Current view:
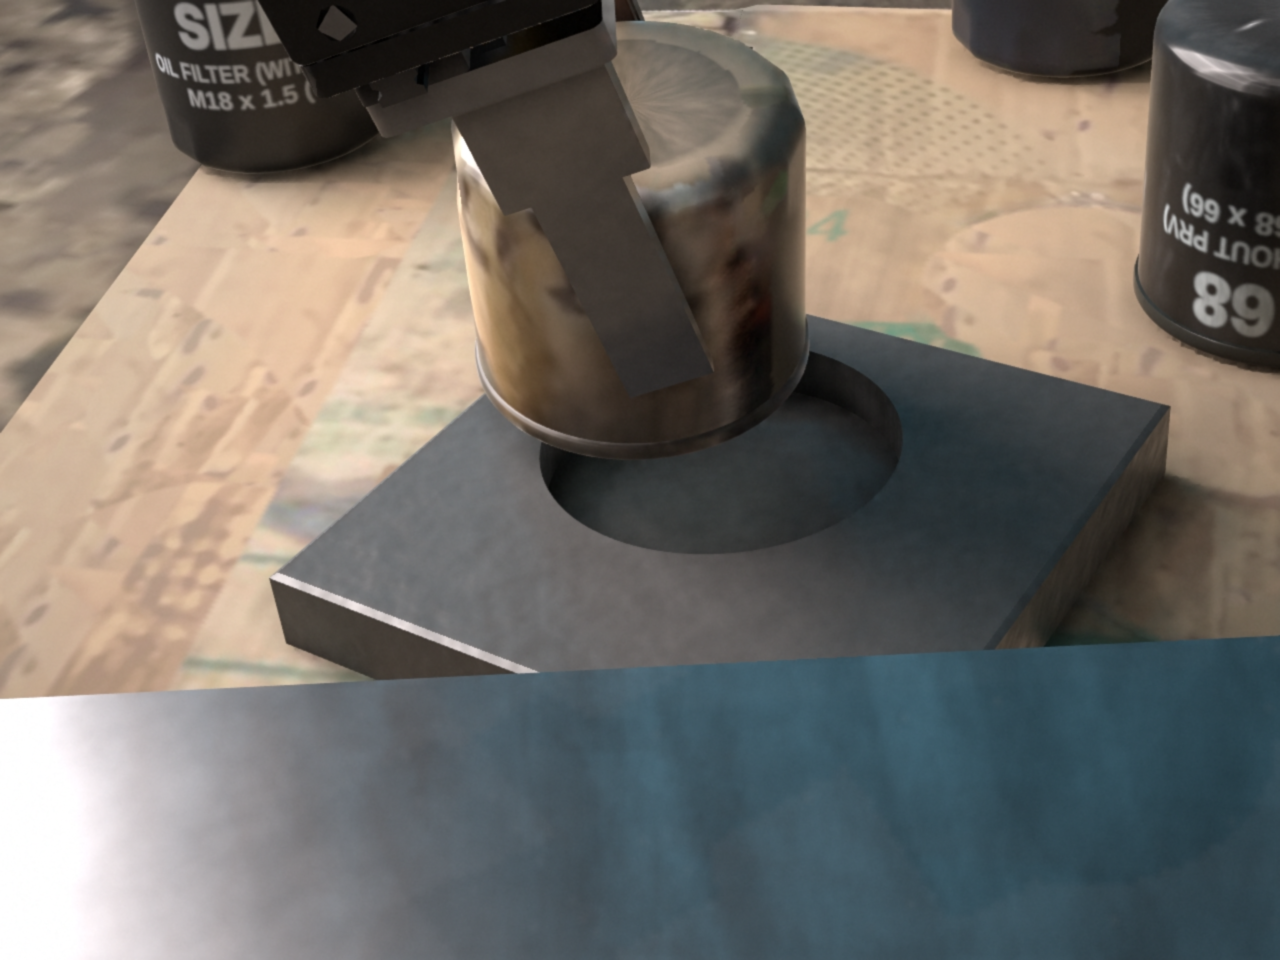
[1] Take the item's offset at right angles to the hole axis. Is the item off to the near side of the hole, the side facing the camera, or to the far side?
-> far
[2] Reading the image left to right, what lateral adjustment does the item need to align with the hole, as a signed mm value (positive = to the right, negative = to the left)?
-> +13.8 mm
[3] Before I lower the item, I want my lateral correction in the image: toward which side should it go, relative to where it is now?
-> The right.
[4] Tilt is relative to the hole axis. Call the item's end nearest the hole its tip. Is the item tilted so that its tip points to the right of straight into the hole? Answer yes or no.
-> no
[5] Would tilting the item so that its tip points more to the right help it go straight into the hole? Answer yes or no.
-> yes
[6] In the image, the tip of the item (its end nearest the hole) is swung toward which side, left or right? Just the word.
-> left
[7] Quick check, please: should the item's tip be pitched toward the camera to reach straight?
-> Yes
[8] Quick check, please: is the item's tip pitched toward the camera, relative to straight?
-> No
